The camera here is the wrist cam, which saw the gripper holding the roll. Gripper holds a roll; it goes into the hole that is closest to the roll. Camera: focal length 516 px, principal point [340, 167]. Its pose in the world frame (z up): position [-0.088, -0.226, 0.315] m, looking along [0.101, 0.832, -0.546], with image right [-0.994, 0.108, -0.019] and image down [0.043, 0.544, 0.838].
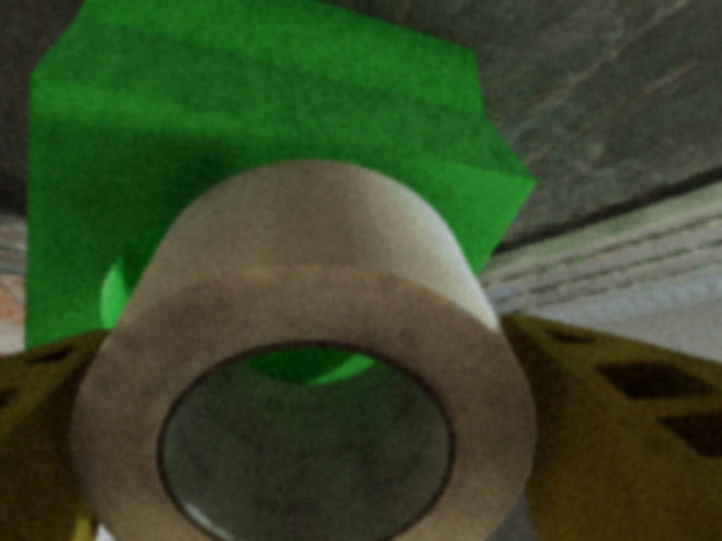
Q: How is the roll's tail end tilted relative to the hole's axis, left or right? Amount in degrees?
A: 6 deg left
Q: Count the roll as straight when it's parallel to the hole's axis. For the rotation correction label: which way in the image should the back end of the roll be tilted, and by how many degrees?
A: Right, 6°
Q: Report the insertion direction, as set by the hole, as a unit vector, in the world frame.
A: [0.21, 0.36, -0.91]
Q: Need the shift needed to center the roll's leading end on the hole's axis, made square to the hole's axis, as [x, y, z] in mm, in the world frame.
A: [14.1, 9.9, 7.2]
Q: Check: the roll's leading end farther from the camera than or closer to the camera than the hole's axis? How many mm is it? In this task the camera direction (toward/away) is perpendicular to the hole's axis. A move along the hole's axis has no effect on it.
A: 13 mm closer
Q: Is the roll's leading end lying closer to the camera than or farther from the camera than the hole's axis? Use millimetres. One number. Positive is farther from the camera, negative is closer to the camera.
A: -13
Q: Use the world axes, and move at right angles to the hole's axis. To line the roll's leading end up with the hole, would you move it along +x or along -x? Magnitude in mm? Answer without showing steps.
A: 14 mm +x
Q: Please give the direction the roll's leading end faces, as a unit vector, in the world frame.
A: [0.12, 0.58, -0.81]
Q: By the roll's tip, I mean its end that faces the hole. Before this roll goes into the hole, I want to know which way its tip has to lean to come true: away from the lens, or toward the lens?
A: Toward the lens
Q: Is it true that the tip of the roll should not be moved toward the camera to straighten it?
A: No
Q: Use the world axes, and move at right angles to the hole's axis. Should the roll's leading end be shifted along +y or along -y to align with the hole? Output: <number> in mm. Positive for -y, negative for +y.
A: -10
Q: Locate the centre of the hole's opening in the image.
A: [252, 312]
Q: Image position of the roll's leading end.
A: [310, 307]
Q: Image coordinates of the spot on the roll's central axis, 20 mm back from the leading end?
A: [309, 377]
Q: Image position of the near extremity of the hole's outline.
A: [239, 201]
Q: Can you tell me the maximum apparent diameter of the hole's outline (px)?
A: 288
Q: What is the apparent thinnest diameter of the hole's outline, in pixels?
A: 194
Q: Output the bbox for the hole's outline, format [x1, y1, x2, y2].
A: [100, 201, 389, 395]
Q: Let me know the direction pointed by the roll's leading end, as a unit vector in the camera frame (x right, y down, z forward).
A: [-0.04, -0.36, 0.93]
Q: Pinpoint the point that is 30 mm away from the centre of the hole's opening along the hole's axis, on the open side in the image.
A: [254, 435]
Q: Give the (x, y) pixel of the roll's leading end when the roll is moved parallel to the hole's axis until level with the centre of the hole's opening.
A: [305, 266]
